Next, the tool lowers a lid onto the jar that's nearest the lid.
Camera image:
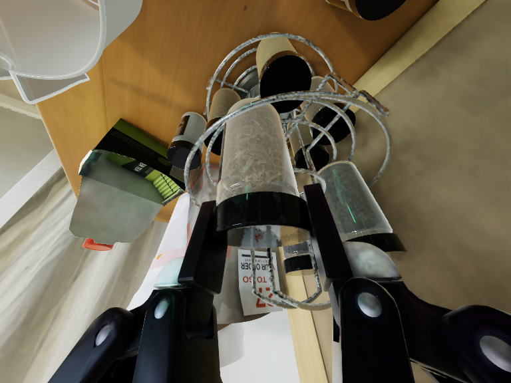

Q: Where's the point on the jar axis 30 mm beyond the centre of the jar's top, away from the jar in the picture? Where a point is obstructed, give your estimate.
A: [263, 272]
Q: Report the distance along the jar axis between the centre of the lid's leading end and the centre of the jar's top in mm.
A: 3.5 mm
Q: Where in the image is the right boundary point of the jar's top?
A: [299, 204]
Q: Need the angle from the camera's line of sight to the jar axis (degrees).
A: 60°
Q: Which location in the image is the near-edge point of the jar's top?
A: [255, 181]
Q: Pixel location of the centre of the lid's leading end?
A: [262, 213]
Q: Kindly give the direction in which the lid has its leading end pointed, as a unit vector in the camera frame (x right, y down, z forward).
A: [-0.02, -0.87, 0.49]
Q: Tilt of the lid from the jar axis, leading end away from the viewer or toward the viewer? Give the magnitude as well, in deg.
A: Toward, 6°
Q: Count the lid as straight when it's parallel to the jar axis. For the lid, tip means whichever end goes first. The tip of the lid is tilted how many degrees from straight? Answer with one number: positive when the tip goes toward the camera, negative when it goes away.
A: +6°
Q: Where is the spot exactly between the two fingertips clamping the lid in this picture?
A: [261, 202]
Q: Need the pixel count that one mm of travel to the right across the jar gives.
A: 2.0
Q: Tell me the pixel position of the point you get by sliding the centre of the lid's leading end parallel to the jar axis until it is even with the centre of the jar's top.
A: [261, 207]
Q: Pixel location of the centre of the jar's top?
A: [258, 207]
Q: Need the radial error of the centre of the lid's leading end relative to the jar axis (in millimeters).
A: 1.7 mm
